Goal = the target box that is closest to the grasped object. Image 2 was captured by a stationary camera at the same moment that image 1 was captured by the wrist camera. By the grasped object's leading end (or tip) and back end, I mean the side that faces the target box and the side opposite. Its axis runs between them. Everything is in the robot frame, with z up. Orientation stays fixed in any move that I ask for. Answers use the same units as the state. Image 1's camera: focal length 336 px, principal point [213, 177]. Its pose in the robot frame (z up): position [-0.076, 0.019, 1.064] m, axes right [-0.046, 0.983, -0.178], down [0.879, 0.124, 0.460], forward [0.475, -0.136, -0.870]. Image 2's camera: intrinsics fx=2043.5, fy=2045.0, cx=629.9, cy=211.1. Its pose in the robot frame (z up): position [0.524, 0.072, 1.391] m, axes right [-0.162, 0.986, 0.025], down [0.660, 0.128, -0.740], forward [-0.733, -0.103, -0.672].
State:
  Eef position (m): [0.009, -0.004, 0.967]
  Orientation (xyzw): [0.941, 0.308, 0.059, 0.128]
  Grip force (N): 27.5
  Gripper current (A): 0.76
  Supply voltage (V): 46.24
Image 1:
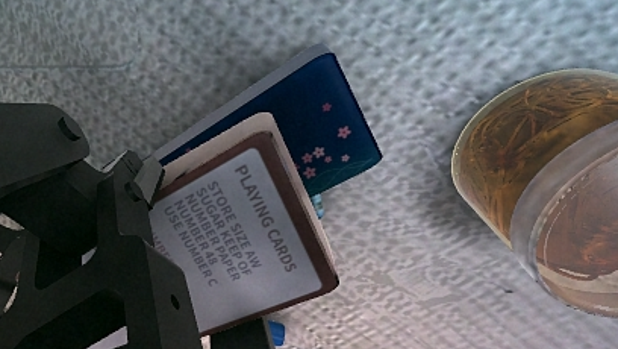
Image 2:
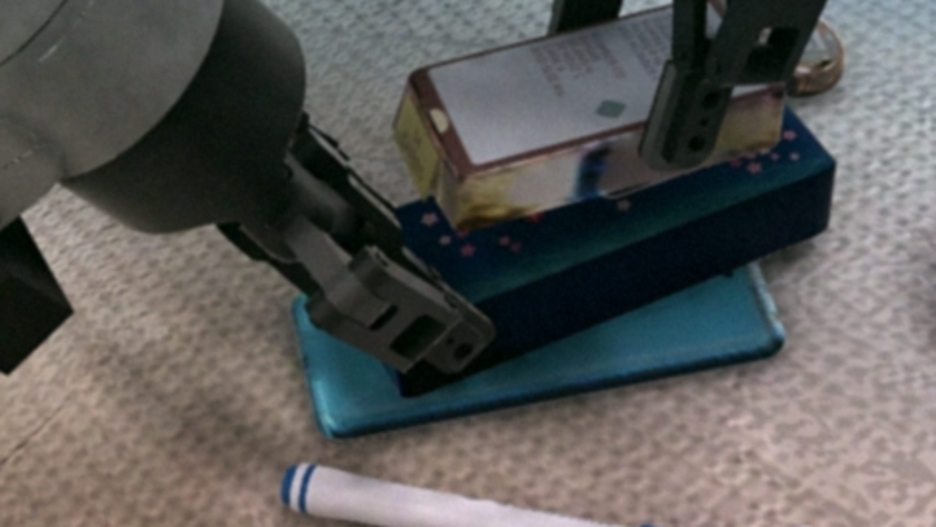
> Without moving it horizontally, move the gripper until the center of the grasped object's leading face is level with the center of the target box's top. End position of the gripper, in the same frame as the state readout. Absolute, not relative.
[0.009, -0.004, 0.940]

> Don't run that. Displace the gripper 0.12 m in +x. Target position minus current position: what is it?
[0.120, 0.000, 0.000]
